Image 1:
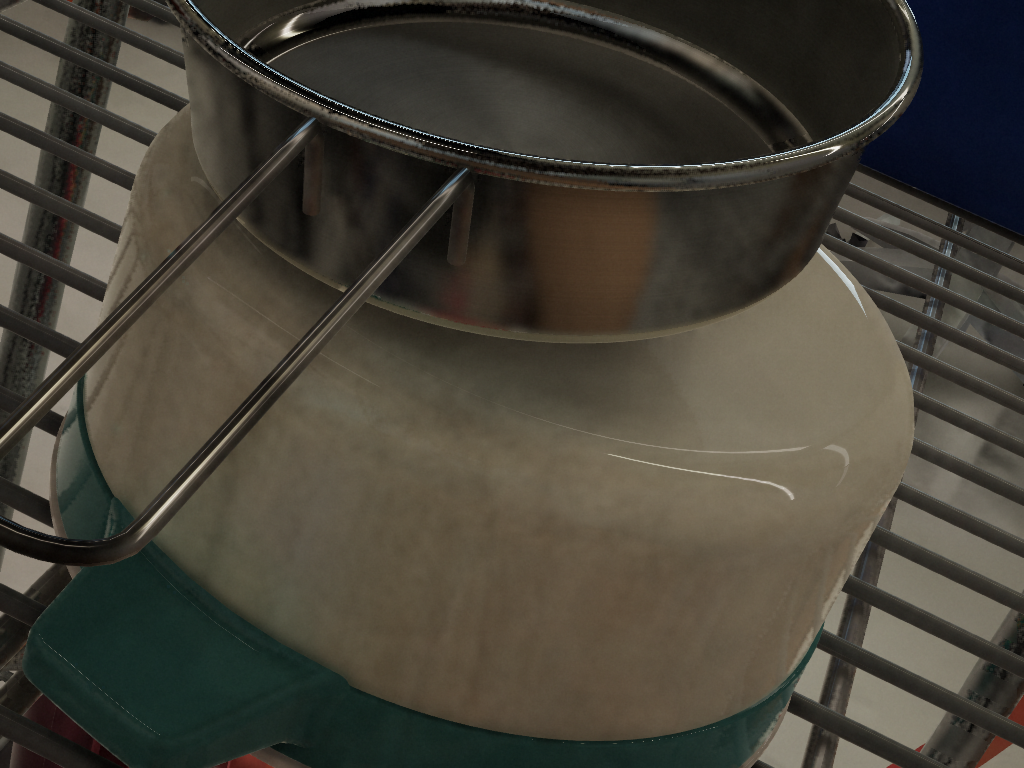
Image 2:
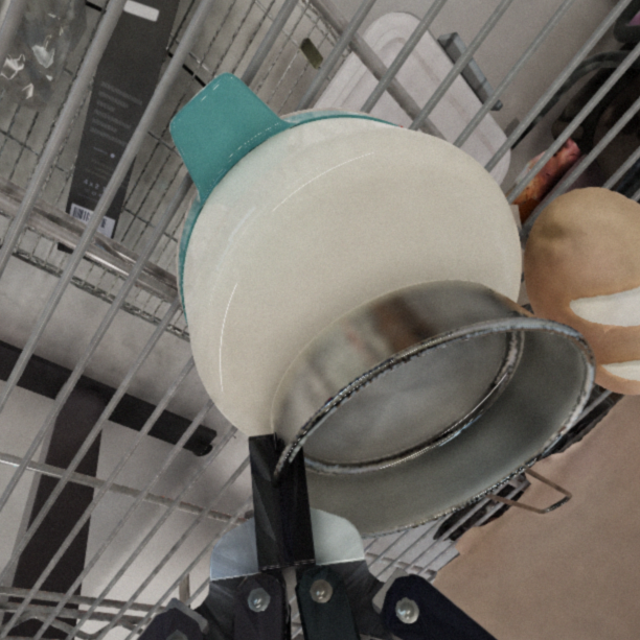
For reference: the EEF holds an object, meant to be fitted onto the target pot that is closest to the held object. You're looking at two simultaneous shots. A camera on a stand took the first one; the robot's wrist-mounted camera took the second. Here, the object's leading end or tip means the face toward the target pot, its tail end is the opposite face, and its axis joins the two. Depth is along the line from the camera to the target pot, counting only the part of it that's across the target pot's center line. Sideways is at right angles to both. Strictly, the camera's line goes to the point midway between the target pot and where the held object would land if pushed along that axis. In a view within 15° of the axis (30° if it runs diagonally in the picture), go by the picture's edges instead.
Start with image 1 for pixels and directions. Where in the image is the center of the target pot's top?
(558, 235)
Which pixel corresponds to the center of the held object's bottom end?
(512, 161)
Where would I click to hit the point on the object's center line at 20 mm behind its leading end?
(534, 31)
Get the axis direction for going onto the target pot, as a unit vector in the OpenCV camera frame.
[-0.32, 0.80, 0.51]
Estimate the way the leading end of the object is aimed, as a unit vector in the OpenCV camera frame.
[-0.15, 0.78, 0.61]
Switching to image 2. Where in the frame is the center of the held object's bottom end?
(395, 389)
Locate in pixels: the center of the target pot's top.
(374, 337)
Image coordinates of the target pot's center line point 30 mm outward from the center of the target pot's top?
(415, 386)
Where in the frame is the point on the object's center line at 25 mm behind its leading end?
(429, 447)
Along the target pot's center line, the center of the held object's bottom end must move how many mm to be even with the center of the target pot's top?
12.8 mm
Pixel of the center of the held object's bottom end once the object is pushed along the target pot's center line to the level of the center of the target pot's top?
(379, 369)
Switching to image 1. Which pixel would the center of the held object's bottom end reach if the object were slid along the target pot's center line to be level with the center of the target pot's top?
(483, 238)
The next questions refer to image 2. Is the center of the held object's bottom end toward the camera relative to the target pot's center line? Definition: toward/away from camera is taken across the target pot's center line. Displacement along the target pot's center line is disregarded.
No
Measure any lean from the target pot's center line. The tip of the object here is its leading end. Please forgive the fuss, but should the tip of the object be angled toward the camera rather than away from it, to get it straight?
No
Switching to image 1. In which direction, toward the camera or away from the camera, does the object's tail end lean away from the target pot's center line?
Toward
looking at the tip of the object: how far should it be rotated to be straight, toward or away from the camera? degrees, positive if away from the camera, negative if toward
-6.9°
